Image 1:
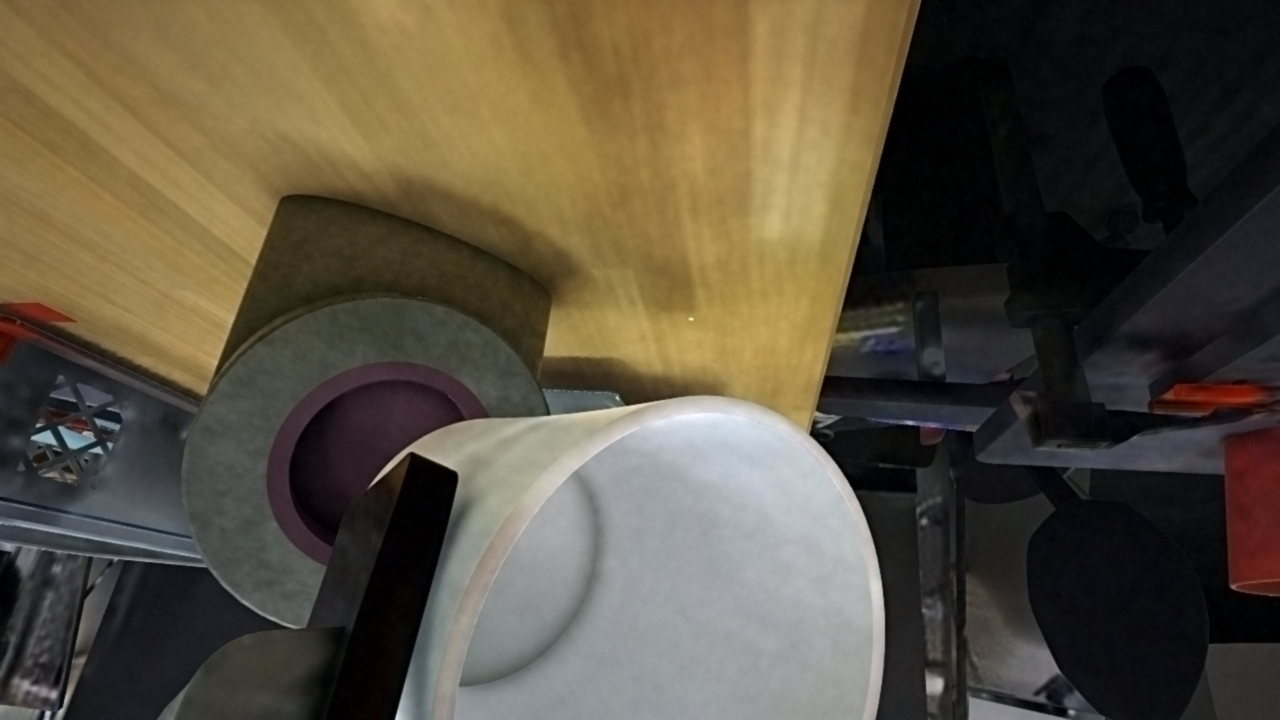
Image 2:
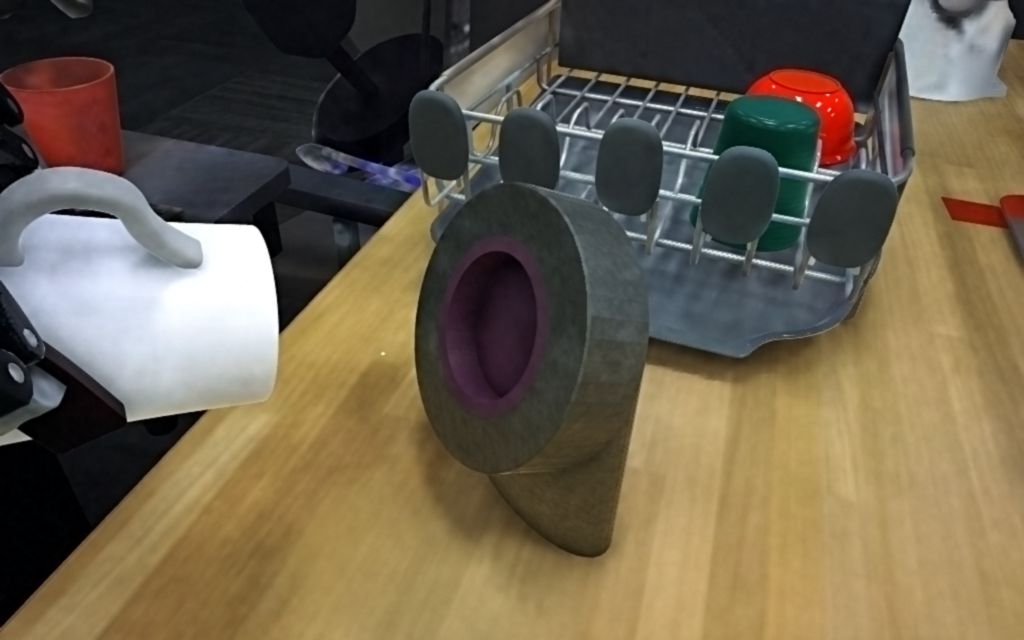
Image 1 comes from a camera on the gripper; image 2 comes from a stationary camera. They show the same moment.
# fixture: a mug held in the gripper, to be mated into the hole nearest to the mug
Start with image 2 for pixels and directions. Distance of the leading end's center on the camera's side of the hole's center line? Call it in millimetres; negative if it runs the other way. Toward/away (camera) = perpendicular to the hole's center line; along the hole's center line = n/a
-8.0
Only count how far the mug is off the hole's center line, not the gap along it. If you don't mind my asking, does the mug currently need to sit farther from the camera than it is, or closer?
closer
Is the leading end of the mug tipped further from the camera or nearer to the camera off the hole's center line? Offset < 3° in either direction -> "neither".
nearer
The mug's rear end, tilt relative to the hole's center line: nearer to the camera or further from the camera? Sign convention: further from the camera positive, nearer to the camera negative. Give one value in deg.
+6.4
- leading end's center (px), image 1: [485, 552]
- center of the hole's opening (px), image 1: [391, 469]
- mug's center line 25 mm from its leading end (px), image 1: [527, 575]
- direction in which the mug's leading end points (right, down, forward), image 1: [-0.55, 0.06, 0.84]
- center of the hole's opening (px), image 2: [488, 325]
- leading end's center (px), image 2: [257, 313]
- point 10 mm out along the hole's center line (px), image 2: [469, 323]
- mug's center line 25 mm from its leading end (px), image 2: [182, 318]
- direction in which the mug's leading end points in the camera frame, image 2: [0.85, -0.07, 0.52]
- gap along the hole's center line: 96.9 mm
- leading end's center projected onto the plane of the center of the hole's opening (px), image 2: [476, 334]
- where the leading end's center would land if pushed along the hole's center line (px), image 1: [412, 452]
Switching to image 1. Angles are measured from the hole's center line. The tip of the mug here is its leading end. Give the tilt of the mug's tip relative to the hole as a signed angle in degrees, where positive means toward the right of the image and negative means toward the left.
-4.9°
